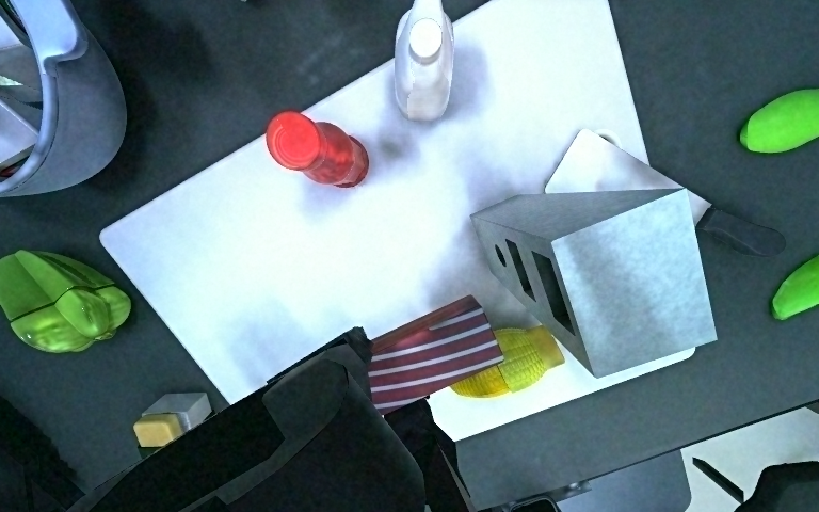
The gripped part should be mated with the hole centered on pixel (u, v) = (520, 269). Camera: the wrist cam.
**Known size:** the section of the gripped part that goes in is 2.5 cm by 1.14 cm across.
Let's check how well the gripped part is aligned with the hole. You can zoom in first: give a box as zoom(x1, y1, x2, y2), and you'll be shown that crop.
zoom(350, 160, 680, 490)
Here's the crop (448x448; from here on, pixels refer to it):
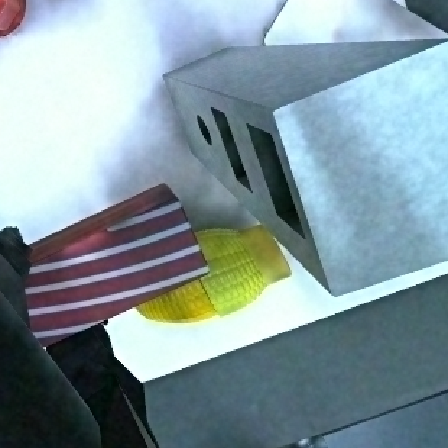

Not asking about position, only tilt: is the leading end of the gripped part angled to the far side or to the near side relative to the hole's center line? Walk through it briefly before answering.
Leading end at (188, 225)
30 mm back along its center line: (91, 269)
If it were straight, that would be at (89, 262)
The difference has a component of 1.3 px to the near side
At about 0.86 px/mm, that's 1.3 / 0.86 = 1.5 mm
Its rear end leans asin(1.5 / 30) = 3° that way, so its leading end points to the far side
So: Far side

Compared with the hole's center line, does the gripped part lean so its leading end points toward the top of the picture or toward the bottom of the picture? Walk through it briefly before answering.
Leading end at (188, 225)
30 mm back along its center line: (91, 269)
If it were straight, that would be at (89, 262)
The difference has a component of 7.3 px toward the bottom of the picture
At about 3.73 px/mm, that's 7.3 / 3.73 = 2.0 mm
Its rear end leans asin(2.0 / 30) = 4° that way, so its leading end points toward the top of the picture
So: Up

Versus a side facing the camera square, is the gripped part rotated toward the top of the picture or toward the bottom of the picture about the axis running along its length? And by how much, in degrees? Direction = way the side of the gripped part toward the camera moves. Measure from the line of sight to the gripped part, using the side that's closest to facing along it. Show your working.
Across its leading end, its midline runs from (171, 187) to (204, 261)
Square to the camera, that would run from (167, 185) to (211, 270)
So it's rolled about 33° toward the bottom of the picture
So: Down, 33°

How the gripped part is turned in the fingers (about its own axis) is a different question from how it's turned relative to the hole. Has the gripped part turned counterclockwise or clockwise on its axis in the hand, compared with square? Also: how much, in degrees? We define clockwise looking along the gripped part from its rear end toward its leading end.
0°

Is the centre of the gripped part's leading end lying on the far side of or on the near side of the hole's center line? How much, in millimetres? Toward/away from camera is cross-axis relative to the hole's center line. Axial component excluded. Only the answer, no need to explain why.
Near side, 6.3 mm

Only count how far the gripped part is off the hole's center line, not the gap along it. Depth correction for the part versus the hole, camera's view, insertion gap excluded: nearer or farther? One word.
farther

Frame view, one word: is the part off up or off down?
down

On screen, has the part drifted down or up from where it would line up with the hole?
Down

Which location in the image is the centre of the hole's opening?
(230, 148)

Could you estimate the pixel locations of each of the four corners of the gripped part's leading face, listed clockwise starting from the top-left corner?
(165, 180), (178, 196), (212, 273), (196, 250)

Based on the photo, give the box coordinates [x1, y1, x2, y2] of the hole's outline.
[210, 106, 253, 194]

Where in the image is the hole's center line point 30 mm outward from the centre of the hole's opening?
(137, 185)

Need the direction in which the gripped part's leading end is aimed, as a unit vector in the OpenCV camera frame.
[0.90, -0.43, -0.05]

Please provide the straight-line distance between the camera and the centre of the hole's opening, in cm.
11.4 cm

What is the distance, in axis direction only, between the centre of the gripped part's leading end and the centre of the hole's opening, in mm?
21.1 mm

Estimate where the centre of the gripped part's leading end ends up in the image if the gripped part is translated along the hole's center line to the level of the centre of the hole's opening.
(262, 198)

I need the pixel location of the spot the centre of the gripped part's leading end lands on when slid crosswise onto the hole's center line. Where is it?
(164, 174)
